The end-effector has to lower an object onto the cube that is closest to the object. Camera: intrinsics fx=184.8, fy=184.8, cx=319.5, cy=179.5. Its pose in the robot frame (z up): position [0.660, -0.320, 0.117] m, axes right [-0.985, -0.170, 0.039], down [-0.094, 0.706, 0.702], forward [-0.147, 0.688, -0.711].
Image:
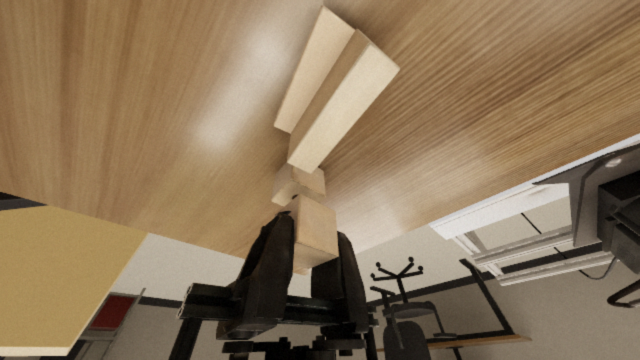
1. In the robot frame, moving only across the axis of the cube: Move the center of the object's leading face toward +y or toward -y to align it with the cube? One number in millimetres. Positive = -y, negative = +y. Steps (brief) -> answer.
Move to the right ≈ -5.4 mm, along [-1.00, -0.08, 0.00]
Move away from the viewer ≈ 3.0 mm, along [-0.08, 1.00, 0.00]
y: -5.4 × -0.08 + 3.0 × 1.0 = 3.4 mm
Answer: -3.4
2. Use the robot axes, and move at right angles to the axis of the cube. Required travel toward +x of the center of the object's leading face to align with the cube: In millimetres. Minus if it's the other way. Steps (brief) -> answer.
Move to the right ≈ -5.4 mm, along [-1.00, -0.08, 0.00]
Move away from the viewer ≈ 3.0 mm, along [-0.08, 1.00, 0.00]
x: -5.4 × -1.0 + 3.0 × -0.08 = 5.2 mm
Answer: 5.2
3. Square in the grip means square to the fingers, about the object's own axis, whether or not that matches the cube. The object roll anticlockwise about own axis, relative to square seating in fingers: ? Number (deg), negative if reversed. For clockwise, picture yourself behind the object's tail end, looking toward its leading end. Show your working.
Across its leading end, its midline runs from [286, 204] to [322, 220]
Square in the fingers, that would run from [285, 204] to [323, 219]
So it's rolled about 2° clockwise
Answer: -2
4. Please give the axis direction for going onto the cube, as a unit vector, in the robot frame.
[0.00, 0.00, -1.00]
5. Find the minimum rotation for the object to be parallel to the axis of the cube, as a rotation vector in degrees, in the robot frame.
[3, -1, 0]
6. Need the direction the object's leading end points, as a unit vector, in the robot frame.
[-0.01, -0.05, -1.00]
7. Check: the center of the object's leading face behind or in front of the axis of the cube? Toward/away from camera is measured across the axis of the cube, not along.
in front
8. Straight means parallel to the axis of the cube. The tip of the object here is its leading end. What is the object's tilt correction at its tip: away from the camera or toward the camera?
The tip needs 3° away from the camera.
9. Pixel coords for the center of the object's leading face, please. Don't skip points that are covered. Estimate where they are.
[305, 212]
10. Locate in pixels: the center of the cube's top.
[298, 199]
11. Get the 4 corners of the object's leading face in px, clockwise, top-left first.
[274, 214], [300, 193], [337, 211], [309, 227]
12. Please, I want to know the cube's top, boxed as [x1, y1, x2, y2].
[269, 178, 327, 215]
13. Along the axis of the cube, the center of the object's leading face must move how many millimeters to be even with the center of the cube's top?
13.9 mm
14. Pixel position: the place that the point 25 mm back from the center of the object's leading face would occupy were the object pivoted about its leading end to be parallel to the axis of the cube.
[304, 248]
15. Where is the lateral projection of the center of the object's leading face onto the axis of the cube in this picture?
[297, 215]
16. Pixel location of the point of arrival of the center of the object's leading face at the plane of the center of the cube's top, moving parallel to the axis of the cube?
[305, 197]
